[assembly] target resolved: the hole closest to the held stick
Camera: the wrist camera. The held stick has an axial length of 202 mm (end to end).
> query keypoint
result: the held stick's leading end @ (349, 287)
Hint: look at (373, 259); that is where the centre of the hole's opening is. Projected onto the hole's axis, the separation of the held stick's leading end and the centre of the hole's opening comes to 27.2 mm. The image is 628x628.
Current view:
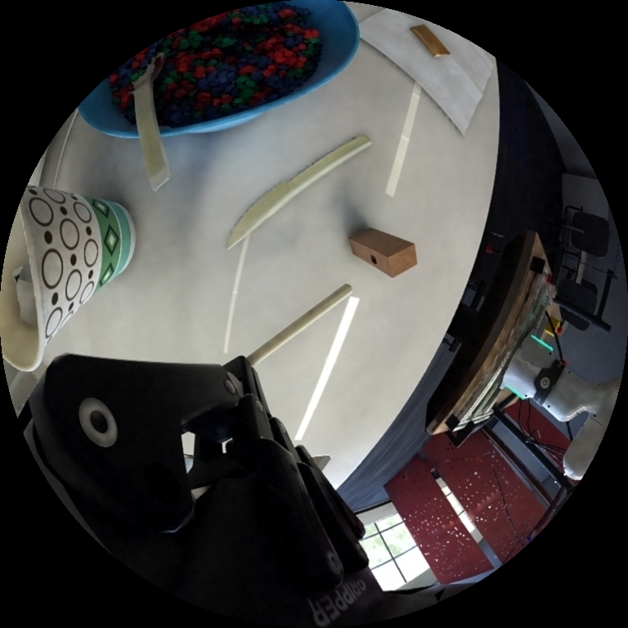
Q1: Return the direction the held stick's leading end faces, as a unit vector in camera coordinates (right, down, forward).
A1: [0.75, -0.57, 0.32]
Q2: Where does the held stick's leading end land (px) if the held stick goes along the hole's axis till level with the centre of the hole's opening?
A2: (383, 269)
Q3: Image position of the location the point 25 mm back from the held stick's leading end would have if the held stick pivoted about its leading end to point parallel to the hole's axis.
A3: (315, 306)
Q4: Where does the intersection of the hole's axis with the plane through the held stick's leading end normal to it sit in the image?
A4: (340, 276)
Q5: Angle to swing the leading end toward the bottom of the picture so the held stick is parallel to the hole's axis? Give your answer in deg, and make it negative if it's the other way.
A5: 7
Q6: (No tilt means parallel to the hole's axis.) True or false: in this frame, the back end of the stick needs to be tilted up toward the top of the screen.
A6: True
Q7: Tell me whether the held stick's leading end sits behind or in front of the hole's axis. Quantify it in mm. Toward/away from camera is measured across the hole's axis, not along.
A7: 6.4 mm in front
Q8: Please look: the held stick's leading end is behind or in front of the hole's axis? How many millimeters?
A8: 6.4 mm in front
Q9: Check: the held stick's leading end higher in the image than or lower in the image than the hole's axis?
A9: Lower
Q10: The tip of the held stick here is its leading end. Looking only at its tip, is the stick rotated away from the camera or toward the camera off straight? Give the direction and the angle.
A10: Away from the camera, 16°
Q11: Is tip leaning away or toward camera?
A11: away
